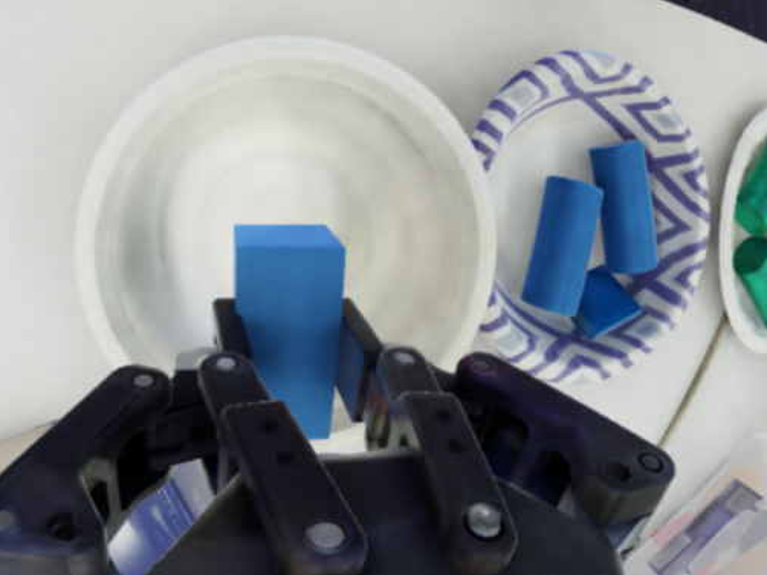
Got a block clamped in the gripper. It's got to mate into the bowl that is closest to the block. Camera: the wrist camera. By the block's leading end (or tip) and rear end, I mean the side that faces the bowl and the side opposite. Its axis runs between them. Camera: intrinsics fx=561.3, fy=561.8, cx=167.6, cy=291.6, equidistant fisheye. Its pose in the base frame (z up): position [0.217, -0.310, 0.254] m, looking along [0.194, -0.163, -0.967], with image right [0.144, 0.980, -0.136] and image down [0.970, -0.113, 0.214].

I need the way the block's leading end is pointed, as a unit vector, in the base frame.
[-0.11, -0.03, -0.99]
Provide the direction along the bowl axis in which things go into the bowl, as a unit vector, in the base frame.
[0.00, 0.00, -1.00]
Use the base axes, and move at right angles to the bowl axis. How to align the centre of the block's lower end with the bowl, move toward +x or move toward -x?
-x
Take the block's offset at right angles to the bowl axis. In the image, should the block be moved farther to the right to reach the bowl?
Yes
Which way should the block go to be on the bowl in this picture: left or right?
right
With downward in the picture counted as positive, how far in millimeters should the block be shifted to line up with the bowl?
-16.4 mm
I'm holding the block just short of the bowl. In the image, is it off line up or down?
down
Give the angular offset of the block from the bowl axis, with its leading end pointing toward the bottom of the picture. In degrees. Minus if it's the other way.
-6
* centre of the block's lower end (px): (278, 313)
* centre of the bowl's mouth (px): (290, 257)
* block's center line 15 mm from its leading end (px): (282, 331)
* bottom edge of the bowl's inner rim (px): (279, 440)
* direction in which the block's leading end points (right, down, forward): [0.09, -0.32, 0.94]
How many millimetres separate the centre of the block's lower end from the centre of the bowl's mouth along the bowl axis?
Can't tell exactly when looking along the axis: probably 6 to 27 mm. A look from the side would settle it.
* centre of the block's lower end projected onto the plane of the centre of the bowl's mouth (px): (275, 303)
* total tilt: 7 deg
